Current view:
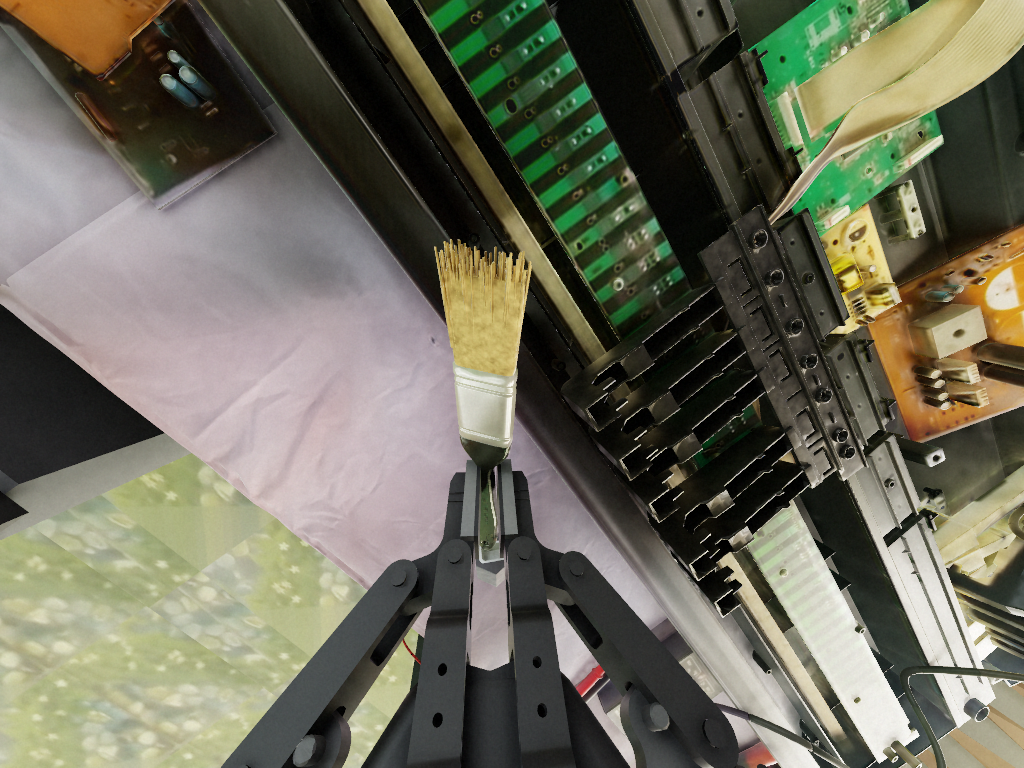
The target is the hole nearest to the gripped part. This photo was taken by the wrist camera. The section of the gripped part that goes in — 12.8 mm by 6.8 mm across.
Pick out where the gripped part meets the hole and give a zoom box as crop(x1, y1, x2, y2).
crop(430, 490, 530, 590)
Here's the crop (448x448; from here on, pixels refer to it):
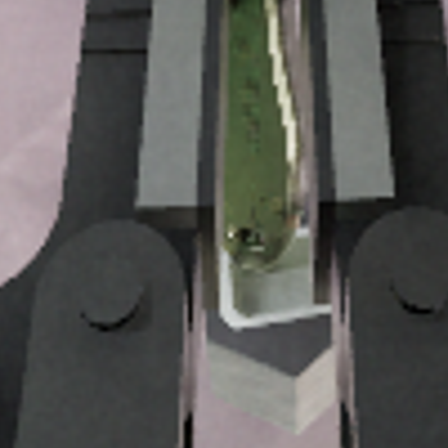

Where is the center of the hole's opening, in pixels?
(284, 274)

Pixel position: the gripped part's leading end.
(255, 248)

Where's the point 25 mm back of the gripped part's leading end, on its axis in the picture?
(254, 165)

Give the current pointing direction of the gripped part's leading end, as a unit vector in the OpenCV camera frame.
[-0.04, 0.78, 0.62]

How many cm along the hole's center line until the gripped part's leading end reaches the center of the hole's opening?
0.7 cm

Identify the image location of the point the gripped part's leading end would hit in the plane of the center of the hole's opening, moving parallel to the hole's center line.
(256, 269)

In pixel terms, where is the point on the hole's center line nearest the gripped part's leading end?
(284, 253)

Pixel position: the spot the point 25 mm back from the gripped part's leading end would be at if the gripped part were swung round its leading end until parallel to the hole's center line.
(250, 168)

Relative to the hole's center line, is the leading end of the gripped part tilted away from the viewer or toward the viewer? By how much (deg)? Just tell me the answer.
1° toward

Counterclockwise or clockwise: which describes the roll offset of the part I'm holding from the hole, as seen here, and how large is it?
Clockwise, 27°.

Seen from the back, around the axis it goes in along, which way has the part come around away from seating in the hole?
Clockwise
